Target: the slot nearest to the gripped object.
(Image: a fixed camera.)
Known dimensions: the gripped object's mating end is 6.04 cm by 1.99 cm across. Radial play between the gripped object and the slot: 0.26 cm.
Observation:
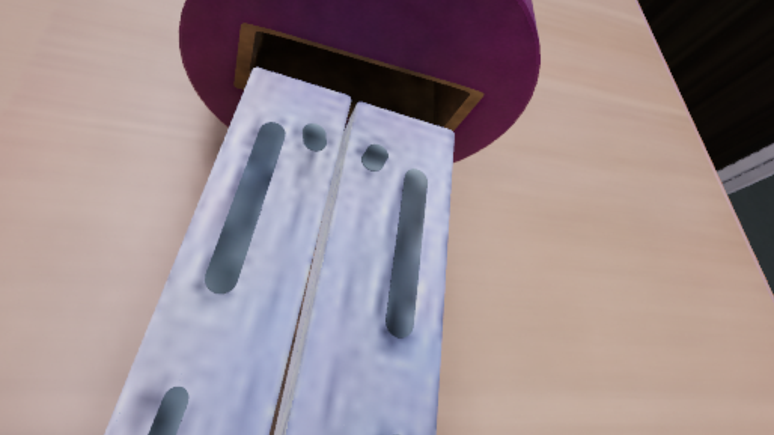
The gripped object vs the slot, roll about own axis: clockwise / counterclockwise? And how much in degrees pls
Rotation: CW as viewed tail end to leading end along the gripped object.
1° counterclockwise
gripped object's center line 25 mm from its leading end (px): (334, 187)
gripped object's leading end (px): (350, 117)
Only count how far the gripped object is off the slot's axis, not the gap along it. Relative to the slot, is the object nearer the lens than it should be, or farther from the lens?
Farther
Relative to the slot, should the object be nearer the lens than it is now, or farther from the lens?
Nearer
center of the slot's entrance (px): (357, 89)
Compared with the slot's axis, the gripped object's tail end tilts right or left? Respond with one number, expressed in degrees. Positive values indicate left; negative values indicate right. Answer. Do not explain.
5
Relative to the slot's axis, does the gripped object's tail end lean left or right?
left
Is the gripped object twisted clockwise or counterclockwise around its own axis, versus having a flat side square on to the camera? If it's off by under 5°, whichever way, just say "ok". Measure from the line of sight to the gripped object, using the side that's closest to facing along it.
clockwise
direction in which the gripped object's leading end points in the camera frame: [0.16, -0.82, 0.54]
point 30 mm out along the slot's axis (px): (348, 172)
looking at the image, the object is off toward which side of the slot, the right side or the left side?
the left side
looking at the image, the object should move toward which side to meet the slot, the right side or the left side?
the right side
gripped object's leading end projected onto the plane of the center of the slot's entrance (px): (353, 92)
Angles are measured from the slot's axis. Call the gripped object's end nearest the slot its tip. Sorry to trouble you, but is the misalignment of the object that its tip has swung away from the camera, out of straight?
Yes
